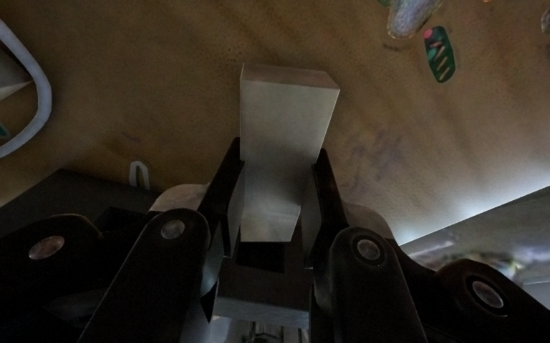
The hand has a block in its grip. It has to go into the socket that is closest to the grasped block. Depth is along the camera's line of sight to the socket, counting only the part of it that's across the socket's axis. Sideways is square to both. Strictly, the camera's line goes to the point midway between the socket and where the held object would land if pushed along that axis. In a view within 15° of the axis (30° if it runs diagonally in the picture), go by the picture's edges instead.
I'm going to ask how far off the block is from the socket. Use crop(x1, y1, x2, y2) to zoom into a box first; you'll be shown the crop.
crop(140, 30, 400, 290)
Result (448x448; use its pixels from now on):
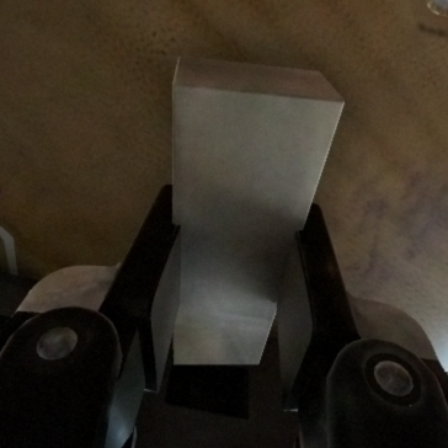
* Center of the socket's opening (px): (209, 385)
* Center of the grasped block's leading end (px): (216, 342)
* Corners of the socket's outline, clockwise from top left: (173, 353), (248, 370), (248, 419), (163, 403)
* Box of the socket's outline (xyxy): [163, 353, 248, 419]
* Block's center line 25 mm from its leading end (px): (224, 288)
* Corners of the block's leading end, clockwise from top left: (176, 321), (253, 322), (258, 365), (173, 365)
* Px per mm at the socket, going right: 3.1
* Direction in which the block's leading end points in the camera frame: [-0.11, 0.74, 0.66]
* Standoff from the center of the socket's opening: 17.7 mm
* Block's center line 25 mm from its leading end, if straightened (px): (244, 286)
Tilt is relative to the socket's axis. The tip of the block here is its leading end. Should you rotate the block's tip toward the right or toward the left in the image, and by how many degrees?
Toward the left, 10°
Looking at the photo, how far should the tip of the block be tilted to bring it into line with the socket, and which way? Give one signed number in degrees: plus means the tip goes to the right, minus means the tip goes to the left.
-10°
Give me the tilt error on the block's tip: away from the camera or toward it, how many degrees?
Away from the camera, 8°
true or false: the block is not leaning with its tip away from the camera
false
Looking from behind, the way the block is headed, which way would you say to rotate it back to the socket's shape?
Clockwise.
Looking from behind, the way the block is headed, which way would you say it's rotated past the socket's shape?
Counterclockwise.
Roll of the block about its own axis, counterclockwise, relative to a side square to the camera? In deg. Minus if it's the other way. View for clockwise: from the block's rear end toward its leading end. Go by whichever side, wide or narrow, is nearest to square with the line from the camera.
9
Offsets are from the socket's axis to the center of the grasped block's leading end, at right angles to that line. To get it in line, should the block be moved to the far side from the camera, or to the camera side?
To the camera side, 2.1 mm.
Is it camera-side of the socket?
No.
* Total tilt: 12°
